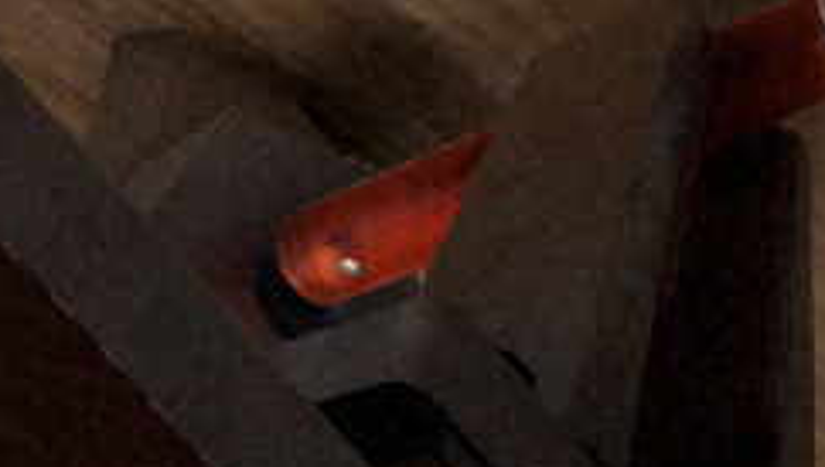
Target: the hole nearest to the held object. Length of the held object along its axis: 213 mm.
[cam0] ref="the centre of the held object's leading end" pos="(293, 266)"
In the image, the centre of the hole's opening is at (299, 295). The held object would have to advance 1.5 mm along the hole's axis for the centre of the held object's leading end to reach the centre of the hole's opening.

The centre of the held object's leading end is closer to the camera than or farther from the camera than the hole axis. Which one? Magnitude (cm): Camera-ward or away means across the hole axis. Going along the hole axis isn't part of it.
closer, 0.03 cm
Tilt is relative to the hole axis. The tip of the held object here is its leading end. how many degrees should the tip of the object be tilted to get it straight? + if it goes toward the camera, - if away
-8°
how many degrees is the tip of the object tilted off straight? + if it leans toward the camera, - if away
+8°
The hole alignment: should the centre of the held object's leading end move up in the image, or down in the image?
down
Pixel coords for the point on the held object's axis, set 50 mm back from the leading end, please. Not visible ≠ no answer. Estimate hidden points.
(573, 147)
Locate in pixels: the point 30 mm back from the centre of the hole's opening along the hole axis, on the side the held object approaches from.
(437, 242)
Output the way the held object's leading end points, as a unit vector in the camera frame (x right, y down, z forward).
[-0.70, 0.43, 0.57]
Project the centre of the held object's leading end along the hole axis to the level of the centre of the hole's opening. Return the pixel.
(287, 269)
